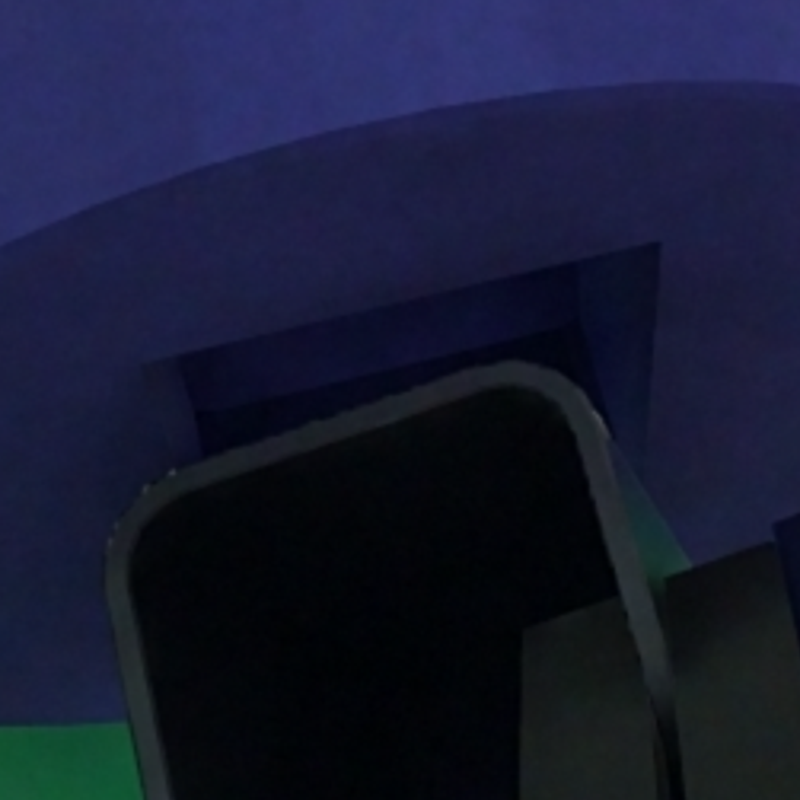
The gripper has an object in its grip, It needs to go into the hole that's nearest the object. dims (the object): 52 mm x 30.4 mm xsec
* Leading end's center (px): (438, 528)
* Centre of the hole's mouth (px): (429, 461)
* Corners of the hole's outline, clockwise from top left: (138, 364), (661, 239), (639, 532), (242, 639)
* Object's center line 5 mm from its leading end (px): (456, 595)
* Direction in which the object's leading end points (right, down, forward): [-0.32, -0.85, 0.41]
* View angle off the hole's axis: 68 degrees
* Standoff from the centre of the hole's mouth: 6.3 mm
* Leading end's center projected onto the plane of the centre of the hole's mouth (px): (418, 447)
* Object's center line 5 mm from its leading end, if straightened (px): (455, 595)
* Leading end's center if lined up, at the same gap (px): (449, 541)
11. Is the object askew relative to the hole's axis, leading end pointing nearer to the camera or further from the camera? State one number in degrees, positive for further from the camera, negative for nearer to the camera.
-1
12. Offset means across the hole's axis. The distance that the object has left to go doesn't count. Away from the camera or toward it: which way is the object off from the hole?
toward
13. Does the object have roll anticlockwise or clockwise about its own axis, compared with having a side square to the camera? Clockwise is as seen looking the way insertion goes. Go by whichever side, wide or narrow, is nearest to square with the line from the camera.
Anticlockwise
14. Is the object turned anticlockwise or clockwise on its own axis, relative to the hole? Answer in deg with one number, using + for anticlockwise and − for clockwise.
12
